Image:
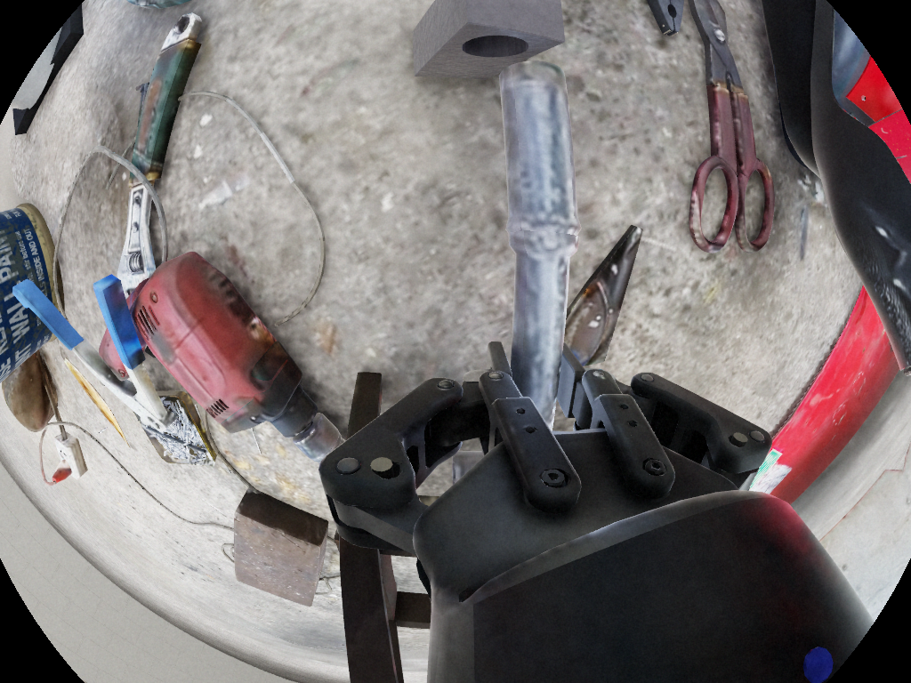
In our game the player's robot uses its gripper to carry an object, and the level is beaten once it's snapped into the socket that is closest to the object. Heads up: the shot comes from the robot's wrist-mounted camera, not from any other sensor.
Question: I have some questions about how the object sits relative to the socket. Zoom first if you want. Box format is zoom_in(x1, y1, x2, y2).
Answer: zoom_in(280, 0, 660, 380)
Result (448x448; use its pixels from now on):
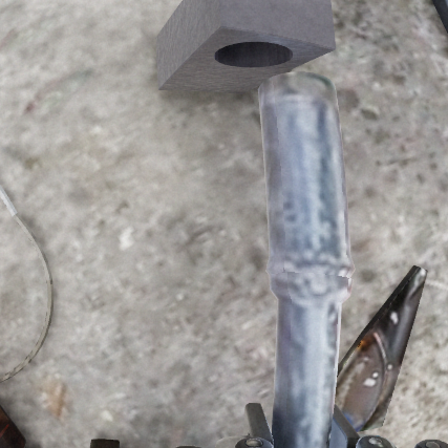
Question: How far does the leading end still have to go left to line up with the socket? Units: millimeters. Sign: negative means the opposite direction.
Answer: 15.6
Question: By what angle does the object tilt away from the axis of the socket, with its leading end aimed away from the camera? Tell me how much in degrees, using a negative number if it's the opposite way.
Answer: 13
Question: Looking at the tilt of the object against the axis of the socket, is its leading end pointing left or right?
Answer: left
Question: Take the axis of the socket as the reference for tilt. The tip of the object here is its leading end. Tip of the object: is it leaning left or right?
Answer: Left.
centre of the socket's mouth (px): (253, 55)
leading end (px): (296, 90)
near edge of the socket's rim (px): (250, 41)
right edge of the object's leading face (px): (335, 90)
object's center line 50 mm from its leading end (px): (308, 209)
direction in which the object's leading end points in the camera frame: [-0.05, -0.97, -0.24]
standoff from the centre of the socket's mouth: 16.2 mm
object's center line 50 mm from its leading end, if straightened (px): (300, 212)
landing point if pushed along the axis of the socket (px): (294, 54)
